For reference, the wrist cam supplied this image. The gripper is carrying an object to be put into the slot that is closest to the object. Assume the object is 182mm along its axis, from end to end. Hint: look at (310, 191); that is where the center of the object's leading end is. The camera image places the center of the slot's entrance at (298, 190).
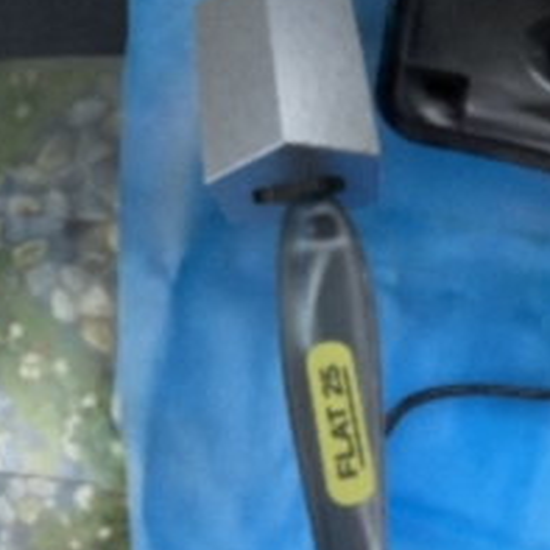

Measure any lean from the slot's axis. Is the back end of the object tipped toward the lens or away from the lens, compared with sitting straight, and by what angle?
Toward the lens, 5°

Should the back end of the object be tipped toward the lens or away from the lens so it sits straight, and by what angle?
Away from the lens, 5°

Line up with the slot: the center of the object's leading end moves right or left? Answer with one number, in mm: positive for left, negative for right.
2.8

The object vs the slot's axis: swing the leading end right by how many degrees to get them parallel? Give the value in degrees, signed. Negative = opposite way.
0

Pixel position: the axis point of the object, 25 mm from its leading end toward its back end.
(322, 287)

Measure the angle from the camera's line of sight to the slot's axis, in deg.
62

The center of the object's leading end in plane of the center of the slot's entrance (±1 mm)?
Yes

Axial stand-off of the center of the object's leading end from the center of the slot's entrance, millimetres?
0.6 mm

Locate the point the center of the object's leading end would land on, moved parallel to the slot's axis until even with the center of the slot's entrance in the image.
(310, 189)

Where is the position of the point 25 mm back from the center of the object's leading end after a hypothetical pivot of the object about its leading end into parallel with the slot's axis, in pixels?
(323, 291)
